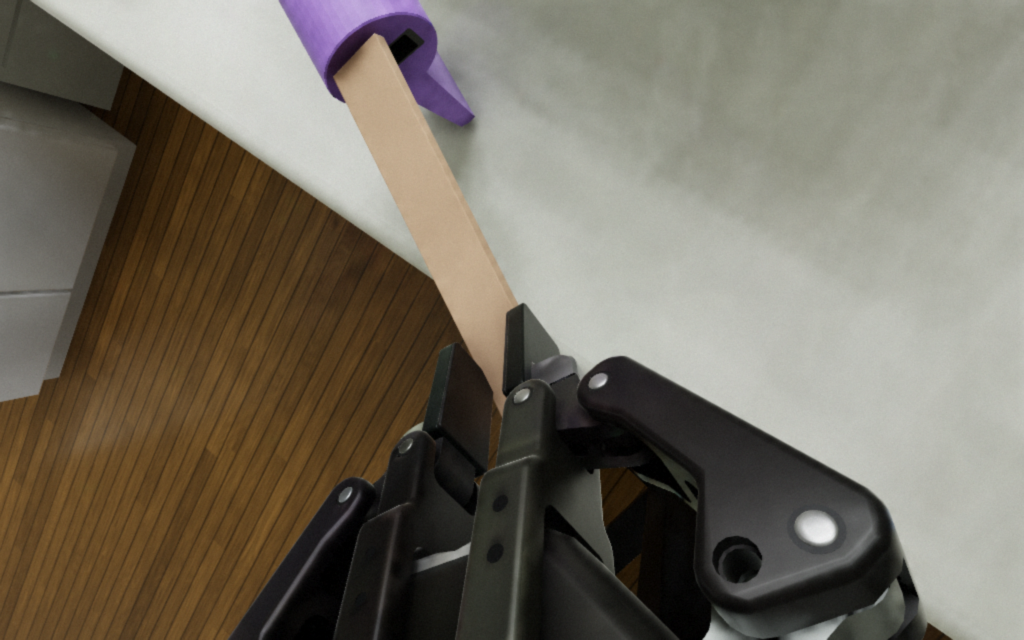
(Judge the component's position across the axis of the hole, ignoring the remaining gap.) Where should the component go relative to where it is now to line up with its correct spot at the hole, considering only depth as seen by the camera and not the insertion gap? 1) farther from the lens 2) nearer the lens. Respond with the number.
1

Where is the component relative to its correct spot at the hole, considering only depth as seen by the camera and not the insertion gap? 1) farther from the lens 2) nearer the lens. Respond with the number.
2

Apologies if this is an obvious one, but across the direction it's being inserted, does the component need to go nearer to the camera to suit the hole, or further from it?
further

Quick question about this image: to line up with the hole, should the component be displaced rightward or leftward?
It should be displaced rightward.

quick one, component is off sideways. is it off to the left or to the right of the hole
to the left

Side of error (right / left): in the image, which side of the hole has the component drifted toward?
Left

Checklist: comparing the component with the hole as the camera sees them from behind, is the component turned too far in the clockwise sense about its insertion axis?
No

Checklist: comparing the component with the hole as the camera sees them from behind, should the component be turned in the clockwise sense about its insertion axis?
Yes

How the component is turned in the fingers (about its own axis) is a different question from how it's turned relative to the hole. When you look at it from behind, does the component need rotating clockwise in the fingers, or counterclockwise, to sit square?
clockwise

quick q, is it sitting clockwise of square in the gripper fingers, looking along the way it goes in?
no

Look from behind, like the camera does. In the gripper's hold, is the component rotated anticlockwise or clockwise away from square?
It's rotated anticlockwise by 10 degrees.

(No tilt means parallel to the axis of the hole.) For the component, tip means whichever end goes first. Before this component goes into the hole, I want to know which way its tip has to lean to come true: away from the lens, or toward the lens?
Away from the lens

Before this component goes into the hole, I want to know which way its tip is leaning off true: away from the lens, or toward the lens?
Toward the lens

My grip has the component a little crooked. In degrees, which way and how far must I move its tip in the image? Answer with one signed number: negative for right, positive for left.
3°

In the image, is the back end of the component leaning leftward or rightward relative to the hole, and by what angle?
Leftward, 3°

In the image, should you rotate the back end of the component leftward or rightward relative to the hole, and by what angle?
Rightward, 3°
